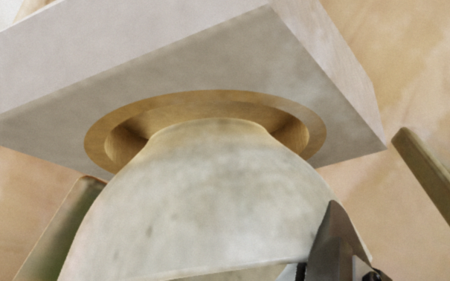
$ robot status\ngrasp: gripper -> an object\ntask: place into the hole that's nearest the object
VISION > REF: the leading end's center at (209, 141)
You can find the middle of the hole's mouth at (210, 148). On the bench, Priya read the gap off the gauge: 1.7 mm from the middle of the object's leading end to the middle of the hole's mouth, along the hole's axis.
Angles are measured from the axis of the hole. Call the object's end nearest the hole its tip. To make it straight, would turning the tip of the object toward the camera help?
No
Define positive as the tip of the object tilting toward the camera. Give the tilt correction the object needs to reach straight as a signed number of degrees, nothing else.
-3
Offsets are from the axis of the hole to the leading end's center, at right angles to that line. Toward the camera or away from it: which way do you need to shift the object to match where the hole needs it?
Away
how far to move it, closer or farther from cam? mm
farther, 11.5 mm
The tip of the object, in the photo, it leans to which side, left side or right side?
left
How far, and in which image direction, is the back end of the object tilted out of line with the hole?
2° to the right
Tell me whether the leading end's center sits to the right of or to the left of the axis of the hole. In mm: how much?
Left, 0.6 mm
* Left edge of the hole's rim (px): (106, 154)
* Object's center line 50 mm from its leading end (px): (218, 266)
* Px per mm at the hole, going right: 2.3
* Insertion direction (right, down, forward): [-0.11, -0.88, 0.47]
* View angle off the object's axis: 69°
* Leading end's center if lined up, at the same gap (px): (210, 152)
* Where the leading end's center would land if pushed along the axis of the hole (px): (208, 137)
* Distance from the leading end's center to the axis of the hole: 11.5 mm
